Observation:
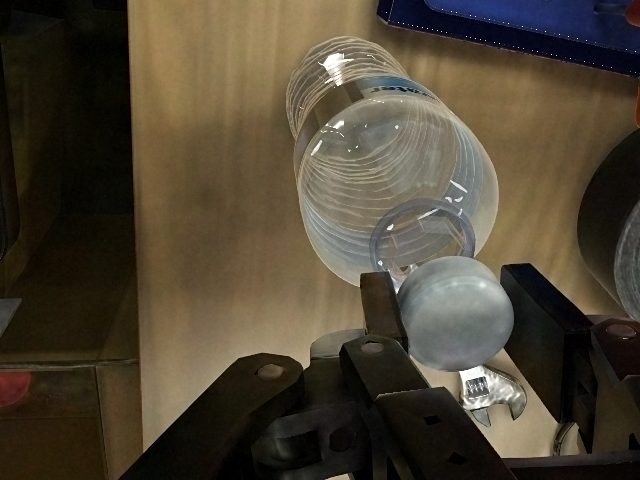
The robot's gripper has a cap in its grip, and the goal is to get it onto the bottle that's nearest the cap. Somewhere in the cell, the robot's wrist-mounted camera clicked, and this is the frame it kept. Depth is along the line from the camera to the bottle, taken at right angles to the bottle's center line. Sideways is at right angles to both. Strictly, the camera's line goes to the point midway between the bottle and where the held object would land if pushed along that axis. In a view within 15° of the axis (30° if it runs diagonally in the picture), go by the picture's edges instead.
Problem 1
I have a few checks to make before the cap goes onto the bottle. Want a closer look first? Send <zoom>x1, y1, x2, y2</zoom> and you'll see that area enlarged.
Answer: <zoom>340, 190, 540, 390</zoom>
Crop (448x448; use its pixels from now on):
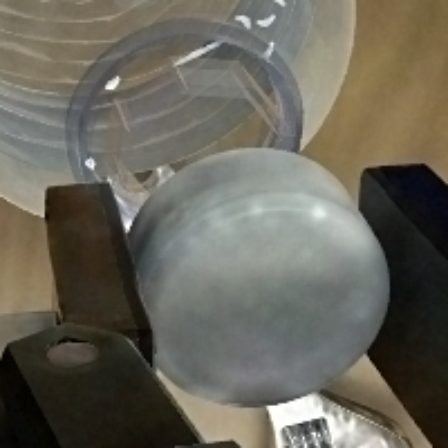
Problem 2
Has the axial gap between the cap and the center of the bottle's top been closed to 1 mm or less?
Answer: no
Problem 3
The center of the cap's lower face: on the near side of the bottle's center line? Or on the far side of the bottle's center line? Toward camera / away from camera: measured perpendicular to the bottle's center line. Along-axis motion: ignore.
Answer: far side
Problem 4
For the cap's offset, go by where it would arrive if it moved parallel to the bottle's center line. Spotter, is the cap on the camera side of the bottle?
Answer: No
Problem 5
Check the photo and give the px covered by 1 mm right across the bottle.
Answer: 8.6
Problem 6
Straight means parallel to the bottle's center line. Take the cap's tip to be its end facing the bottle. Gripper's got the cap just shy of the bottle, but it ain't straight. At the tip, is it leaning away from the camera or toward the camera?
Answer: Toward
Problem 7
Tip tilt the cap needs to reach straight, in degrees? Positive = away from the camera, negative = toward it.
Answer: +2°
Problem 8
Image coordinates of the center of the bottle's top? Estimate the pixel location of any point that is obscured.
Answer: [203, 164]
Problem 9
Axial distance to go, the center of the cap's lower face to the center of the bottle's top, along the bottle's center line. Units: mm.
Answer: 16.0 mm
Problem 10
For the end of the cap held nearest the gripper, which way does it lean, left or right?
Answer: left
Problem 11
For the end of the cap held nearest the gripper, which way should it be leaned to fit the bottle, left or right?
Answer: right
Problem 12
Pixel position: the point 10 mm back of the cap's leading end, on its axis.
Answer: [262, 309]
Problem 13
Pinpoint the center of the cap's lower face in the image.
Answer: [241, 254]
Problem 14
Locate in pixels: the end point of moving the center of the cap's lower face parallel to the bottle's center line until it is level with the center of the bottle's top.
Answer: [209, 184]
